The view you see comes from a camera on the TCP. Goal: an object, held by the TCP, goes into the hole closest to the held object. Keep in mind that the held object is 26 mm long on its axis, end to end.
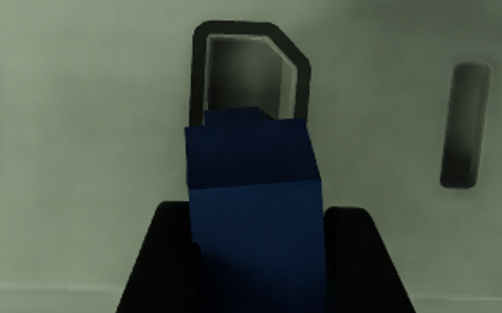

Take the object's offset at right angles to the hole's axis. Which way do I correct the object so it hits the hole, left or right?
right
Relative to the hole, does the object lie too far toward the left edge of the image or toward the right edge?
It lies too far toward the left edge.
